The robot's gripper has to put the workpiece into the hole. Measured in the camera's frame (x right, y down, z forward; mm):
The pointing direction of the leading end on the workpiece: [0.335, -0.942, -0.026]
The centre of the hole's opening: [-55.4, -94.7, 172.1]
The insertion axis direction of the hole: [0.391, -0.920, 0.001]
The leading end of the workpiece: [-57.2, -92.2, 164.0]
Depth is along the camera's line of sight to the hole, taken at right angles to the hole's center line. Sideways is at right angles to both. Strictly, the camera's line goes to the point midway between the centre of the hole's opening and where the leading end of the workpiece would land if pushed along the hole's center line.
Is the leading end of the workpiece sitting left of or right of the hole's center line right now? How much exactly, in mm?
left, 4.4 mm
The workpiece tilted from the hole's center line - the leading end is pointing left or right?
left
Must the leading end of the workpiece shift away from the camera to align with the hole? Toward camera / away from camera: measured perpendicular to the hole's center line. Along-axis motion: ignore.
yes
